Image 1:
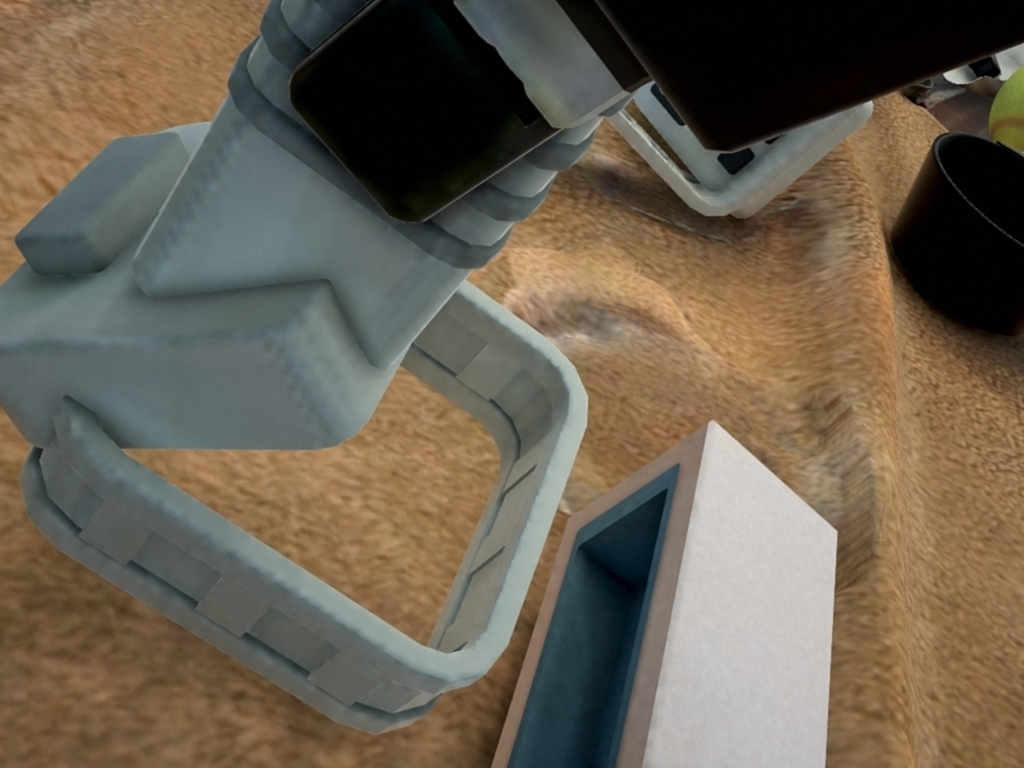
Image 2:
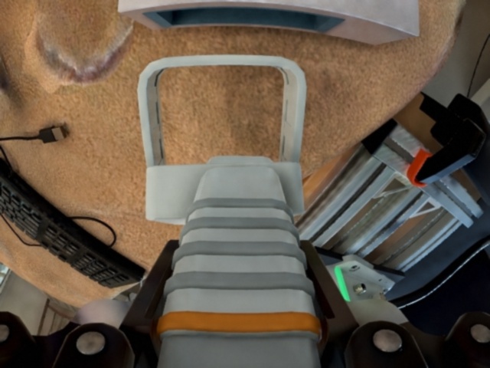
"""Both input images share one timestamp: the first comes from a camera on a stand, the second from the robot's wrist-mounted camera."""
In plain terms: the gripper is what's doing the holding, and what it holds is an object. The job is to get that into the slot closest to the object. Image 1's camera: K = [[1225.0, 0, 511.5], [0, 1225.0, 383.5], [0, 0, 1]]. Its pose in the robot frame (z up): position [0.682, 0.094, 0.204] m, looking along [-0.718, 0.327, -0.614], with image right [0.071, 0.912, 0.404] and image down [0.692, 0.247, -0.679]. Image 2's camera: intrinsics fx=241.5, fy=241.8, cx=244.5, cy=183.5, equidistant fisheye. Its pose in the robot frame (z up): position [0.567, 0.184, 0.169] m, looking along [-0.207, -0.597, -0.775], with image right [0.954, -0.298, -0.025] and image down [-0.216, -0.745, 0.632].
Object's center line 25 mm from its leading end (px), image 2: [222, 106]
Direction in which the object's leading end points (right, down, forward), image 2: [0.02, -0.88, -0.48]
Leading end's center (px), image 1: [513, 555]
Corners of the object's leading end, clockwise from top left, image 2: [150, 58], [293, 57], [279, 57], [163, 59]
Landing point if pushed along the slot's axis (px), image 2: [223, 15]
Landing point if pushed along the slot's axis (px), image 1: [597, 623]
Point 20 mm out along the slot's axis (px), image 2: [241, 55]
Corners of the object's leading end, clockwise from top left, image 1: [523, 467], [596, 404], [499, 673], [419, 727]

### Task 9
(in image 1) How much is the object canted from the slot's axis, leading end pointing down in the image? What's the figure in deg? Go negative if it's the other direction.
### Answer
-5

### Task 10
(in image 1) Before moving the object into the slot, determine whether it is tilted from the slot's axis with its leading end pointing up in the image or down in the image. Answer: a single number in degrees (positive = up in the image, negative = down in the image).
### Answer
5
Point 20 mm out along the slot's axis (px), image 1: [498, 596]
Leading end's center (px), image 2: [222, 55]

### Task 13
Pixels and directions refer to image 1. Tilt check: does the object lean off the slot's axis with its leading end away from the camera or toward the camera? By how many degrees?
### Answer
Toward, 3°
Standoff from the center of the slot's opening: 20.3 mm

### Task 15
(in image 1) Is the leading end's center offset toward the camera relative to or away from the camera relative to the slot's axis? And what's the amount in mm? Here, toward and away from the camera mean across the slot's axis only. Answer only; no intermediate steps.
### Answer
Away, 6.1 mm
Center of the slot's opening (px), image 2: [243, 16]
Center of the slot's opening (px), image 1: [583, 665]

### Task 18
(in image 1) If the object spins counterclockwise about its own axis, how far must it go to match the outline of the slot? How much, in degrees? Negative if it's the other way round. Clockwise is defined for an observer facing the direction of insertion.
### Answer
6

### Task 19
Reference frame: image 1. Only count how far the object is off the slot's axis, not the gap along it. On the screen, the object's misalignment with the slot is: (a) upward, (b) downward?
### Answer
(a) upward

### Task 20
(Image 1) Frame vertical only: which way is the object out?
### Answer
Toward the top

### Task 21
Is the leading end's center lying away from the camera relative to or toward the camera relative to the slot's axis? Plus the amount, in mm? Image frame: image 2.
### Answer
Toward, 0.3 mm

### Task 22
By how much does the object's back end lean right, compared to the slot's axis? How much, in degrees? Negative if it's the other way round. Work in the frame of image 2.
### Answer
1
